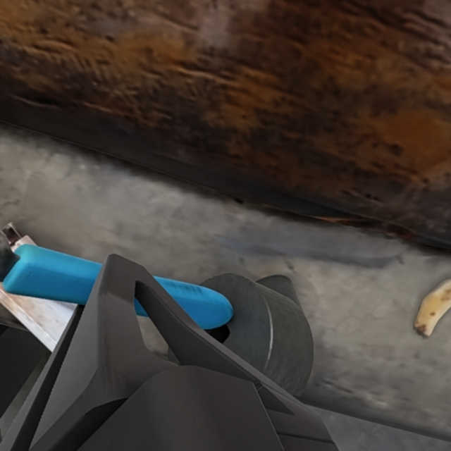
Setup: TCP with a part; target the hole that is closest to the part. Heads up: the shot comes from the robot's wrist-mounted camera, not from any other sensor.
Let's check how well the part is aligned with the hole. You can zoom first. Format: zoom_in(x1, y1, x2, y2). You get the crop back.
zoom_in(160, 240, 330, 410)
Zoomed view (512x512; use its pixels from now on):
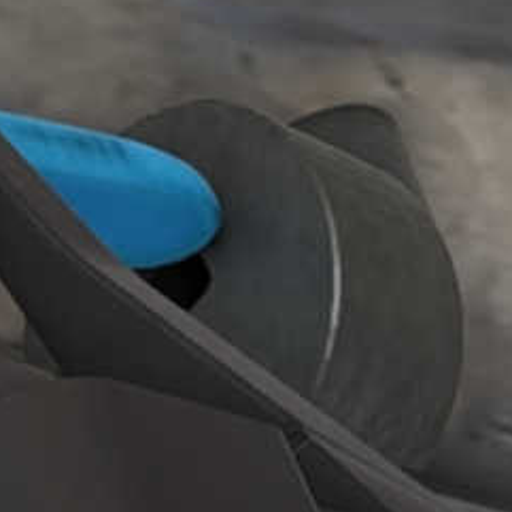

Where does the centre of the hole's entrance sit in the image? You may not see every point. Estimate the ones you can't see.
(164, 300)

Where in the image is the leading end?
(198, 222)

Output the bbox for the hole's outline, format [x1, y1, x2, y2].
[120, 240, 210, 359]

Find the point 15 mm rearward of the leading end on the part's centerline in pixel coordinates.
(137, 209)

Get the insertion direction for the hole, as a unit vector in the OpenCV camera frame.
[0.65, 0.37, 0.66]

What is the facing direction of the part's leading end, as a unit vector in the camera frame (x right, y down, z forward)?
[0.58, 0.29, 0.76]

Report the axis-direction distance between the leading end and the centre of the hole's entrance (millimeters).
1

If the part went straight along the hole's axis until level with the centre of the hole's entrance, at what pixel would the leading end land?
(204, 224)

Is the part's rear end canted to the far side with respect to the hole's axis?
No

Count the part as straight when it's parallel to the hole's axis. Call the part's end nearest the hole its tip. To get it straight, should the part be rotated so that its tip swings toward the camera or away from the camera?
Toward the camera

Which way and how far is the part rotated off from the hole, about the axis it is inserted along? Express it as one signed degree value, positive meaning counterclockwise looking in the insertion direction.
-4°

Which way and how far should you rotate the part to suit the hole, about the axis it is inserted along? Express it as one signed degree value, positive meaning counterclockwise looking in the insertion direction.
+4°

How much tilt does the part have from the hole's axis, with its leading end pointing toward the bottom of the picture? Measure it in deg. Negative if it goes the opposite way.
-5

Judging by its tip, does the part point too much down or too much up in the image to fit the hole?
up

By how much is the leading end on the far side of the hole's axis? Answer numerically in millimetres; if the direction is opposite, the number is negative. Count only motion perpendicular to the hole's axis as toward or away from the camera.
-3

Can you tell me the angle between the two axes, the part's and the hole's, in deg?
8
